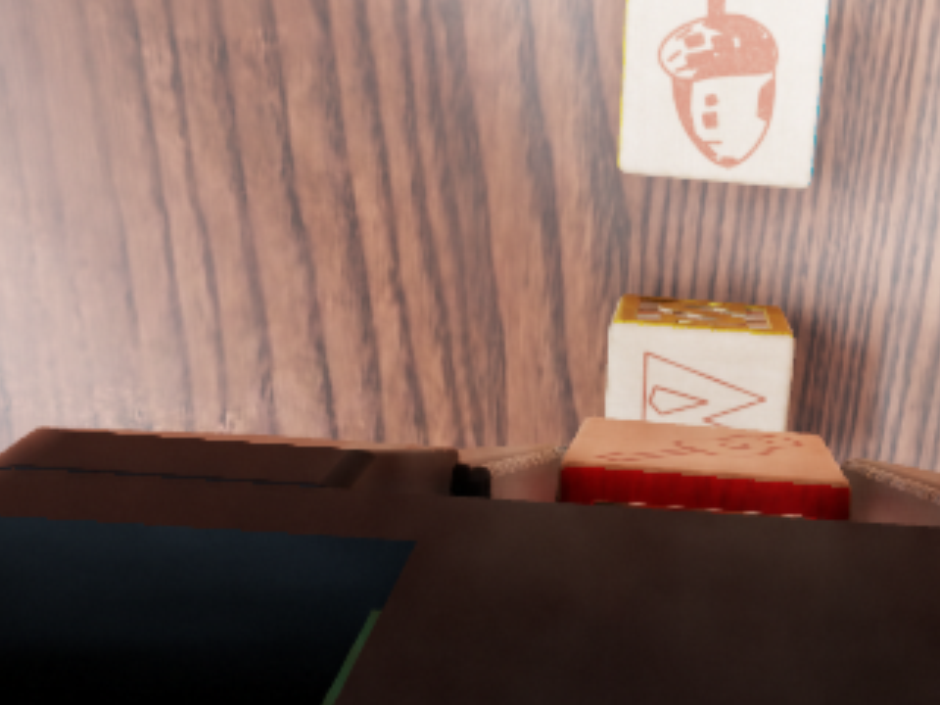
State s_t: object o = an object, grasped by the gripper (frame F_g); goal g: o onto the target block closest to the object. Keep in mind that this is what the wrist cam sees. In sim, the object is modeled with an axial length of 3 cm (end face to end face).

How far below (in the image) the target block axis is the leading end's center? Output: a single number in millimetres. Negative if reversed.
3.7
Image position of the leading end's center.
(695, 540)
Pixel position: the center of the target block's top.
(697, 418)
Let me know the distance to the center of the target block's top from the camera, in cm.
19.7 cm
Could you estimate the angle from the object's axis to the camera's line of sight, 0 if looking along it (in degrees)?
15
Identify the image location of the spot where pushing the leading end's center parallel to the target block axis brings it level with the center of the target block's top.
(694, 440)
